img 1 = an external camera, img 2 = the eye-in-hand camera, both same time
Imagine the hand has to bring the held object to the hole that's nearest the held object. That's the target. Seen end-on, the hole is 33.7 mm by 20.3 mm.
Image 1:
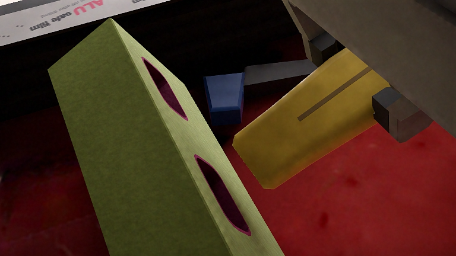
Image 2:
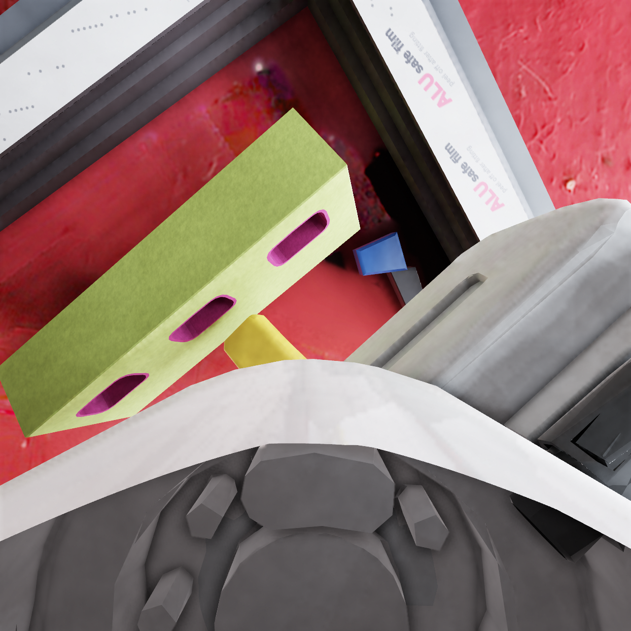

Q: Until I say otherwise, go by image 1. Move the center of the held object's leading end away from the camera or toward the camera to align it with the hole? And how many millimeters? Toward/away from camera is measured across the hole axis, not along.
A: toward, 14.7 mm

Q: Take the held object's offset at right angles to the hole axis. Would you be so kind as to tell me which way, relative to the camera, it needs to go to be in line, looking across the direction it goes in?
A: Toward the camera

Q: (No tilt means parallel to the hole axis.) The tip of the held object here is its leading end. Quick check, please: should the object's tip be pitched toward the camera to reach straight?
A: No

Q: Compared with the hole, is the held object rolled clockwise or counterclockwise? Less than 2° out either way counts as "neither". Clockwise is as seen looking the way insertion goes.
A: counterclockwise
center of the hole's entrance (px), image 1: (222, 193)
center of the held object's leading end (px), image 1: (247, 166)
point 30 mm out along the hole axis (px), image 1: (284, 147)
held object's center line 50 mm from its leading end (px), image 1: (344, 97)
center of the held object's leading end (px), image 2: (240, 328)
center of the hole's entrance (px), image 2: (203, 319)
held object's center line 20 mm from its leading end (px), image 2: (264, 356)
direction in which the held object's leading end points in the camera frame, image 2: [-0.67, -0.73, 0.11]
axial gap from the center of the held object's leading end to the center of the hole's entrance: 12.1 mm
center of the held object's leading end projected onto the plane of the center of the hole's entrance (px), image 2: (228, 310)
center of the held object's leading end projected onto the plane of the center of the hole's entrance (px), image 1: (224, 183)
